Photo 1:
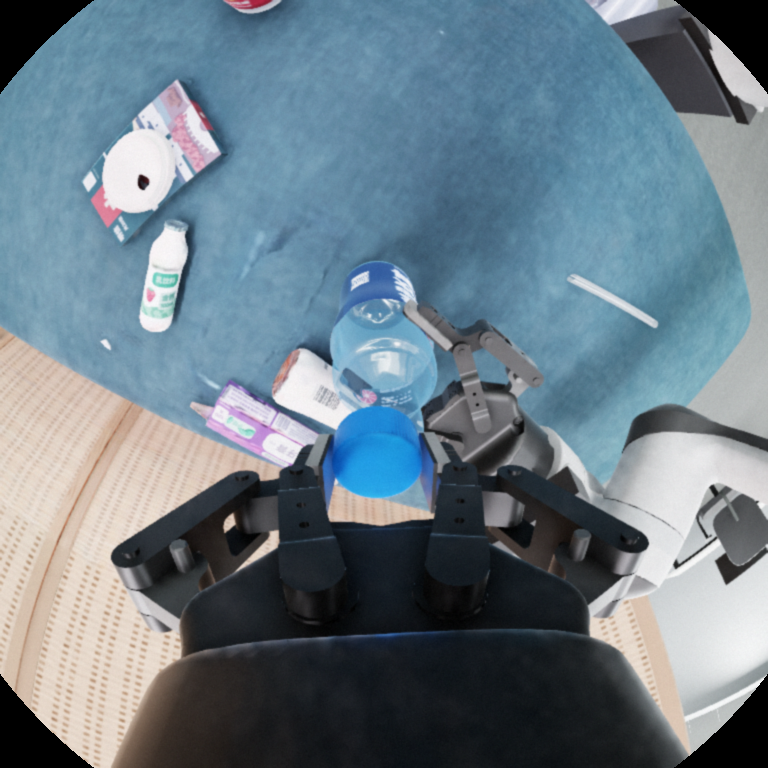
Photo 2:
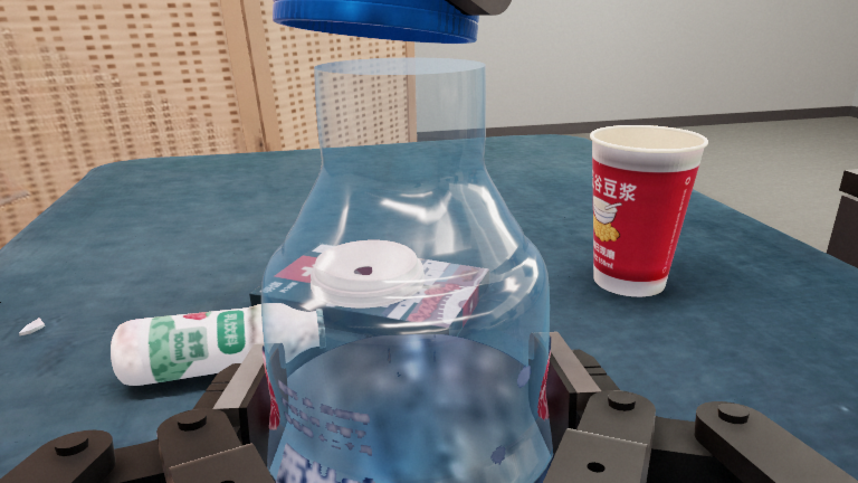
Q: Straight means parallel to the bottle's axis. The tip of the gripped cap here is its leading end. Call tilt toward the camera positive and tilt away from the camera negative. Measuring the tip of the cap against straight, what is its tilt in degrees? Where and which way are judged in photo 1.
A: -9.4°
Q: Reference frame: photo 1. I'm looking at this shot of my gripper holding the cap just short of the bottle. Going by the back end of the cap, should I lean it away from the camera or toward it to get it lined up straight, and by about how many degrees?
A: Away from the camera, 9.4°
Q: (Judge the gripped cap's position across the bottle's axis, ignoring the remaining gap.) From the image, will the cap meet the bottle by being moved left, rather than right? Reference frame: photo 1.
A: No
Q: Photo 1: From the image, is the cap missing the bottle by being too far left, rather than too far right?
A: Yes
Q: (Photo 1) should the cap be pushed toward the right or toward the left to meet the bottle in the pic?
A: toward the right
